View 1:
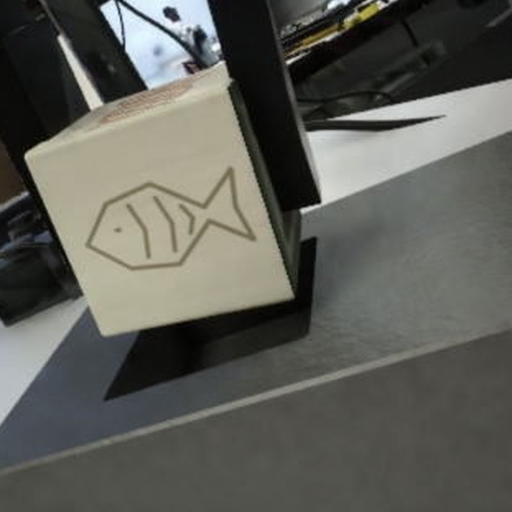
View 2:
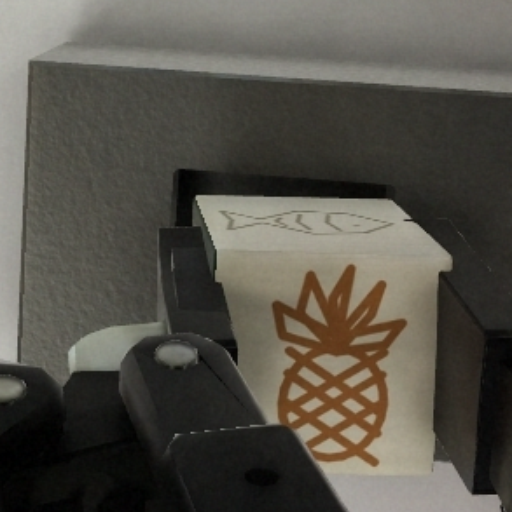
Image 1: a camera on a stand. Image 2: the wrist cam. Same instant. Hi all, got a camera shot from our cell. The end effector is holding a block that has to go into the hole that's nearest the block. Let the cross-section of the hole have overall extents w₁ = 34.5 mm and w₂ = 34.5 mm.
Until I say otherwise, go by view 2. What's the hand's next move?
Tilt the block's back end 9° to the left, pivoting on its leading end. Shift the block 1.9 mm to the left. Then guide it straight in.
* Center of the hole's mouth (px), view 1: (218, 311)
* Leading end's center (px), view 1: (211, 274)
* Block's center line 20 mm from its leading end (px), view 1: (171, 162)
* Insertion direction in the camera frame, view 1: [0.47, 0.86, 0.22]
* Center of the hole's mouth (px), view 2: (274, 282)
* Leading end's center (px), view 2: (287, 292)
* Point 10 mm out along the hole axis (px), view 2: (274, 301)
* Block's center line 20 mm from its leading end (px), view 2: (312, 337)
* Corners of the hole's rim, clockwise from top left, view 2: (173, 168), (396, 185), (375, 396), (159, 375)
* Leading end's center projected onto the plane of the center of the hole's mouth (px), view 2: (286, 280)
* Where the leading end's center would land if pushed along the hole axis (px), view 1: (228, 306)

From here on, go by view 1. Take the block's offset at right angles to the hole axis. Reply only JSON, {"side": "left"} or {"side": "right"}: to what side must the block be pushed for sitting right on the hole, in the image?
{"side": "left"}

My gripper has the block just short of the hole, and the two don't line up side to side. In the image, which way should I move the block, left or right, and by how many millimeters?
Left, 1.9 mm
